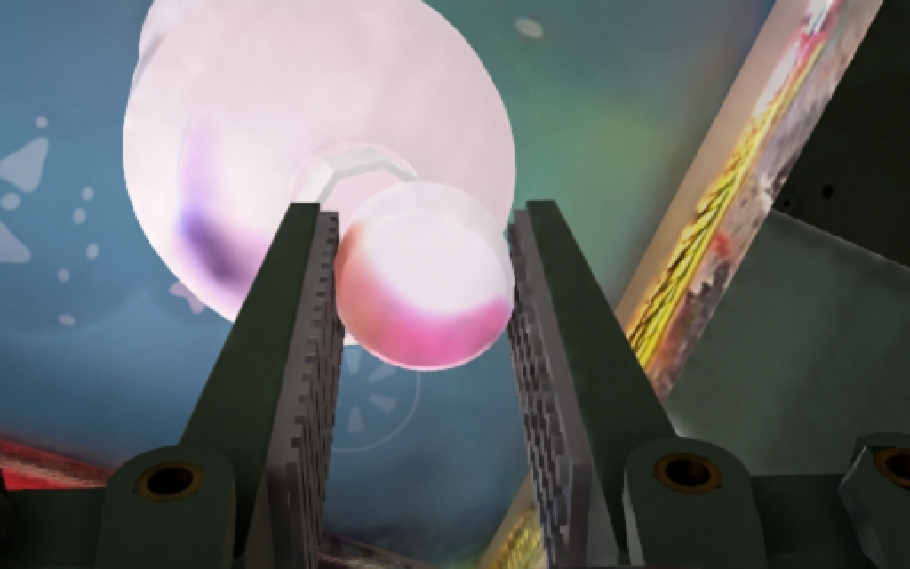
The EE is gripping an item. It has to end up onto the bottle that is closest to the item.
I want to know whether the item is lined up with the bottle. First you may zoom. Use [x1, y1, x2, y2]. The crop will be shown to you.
[260, 0, 610, 350]
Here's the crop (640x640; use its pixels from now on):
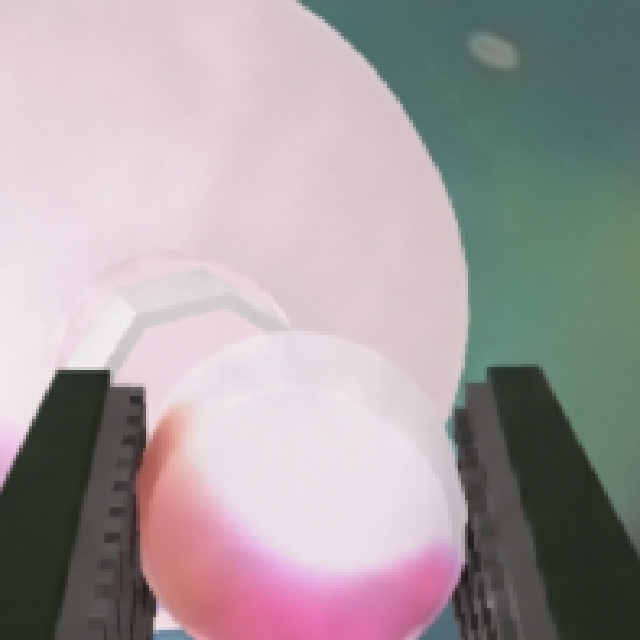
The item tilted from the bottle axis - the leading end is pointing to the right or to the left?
right
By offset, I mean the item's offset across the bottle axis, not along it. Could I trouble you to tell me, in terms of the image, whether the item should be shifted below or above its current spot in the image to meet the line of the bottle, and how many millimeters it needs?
Above, 4.3 mm
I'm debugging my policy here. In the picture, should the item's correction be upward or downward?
Upward
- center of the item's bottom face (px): [301, 478]
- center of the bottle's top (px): [208, 412]
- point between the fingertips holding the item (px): [301, 505]
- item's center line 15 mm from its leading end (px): [302, 529]
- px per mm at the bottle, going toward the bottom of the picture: 10.6
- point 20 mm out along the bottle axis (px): [257, 474]
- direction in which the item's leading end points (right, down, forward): [-0.03, -0.30, 0.95]
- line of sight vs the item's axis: 16 degrees
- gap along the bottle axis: 8.4 mm
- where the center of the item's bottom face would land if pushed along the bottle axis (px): [279, 452]
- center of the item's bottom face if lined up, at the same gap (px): [227, 437]
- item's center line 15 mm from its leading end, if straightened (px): [346, 530]
